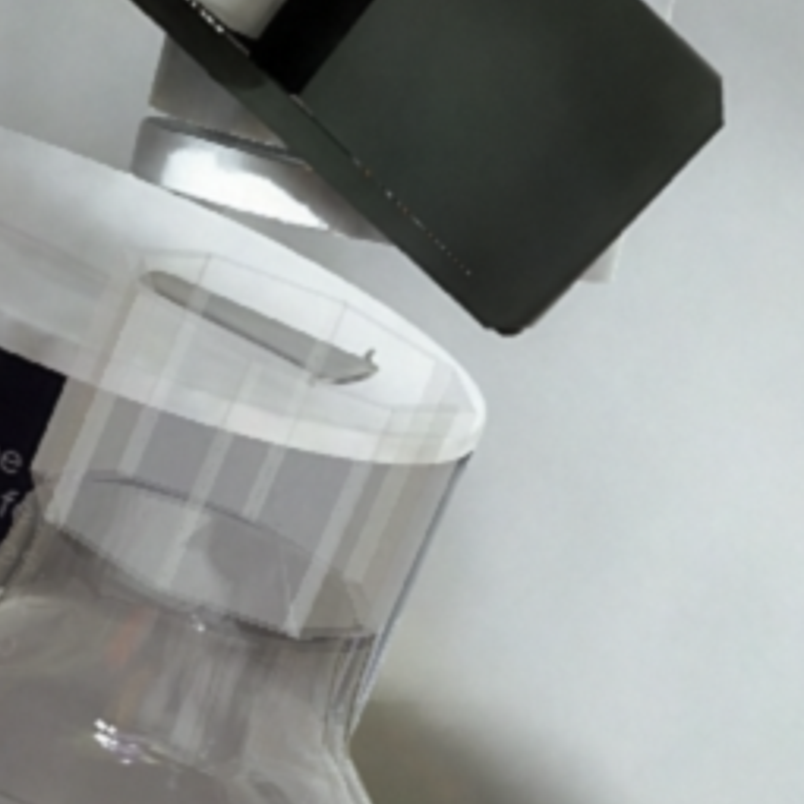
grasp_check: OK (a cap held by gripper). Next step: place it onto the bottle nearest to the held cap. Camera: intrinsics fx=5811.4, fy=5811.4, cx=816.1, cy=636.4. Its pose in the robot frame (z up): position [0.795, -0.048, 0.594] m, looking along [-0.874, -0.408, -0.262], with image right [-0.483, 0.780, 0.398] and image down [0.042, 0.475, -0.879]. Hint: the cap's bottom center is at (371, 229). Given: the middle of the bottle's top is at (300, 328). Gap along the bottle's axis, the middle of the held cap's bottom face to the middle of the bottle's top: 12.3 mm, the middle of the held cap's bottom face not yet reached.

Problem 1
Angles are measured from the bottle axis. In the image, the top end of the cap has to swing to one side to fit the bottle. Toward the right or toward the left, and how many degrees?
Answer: Toward the right, 10°

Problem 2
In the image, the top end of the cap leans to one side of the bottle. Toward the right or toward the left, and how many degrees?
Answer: Toward the left, 10°

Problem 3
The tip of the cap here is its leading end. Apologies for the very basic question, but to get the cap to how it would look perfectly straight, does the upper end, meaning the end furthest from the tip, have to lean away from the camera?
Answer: No

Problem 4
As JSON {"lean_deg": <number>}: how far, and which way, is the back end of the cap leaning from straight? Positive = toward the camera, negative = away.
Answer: {"lean_deg": -10}

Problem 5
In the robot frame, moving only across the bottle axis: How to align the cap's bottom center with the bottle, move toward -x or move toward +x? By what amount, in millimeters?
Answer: 13.9 mm -x

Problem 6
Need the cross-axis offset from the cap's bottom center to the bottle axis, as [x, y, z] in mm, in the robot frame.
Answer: [-13.9, -10.5, 0.0]

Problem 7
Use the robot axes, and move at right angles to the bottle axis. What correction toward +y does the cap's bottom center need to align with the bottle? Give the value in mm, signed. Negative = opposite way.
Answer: -10.5

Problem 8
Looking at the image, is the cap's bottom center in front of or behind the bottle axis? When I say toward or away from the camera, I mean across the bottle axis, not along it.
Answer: In front

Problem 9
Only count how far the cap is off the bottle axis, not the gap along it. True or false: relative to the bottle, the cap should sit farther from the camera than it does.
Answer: True

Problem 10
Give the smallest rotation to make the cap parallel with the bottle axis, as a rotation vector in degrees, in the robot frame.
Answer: [-14, 3, 0]

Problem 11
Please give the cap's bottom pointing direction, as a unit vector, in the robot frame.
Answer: [0.06, 0.24, -0.97]
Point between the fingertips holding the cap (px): (590, 204)
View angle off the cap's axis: 87 degrees
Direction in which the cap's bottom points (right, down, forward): [-0.22, 0.97, 0.11]
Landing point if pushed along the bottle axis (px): (300, 400)
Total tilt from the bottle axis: 14 degrees
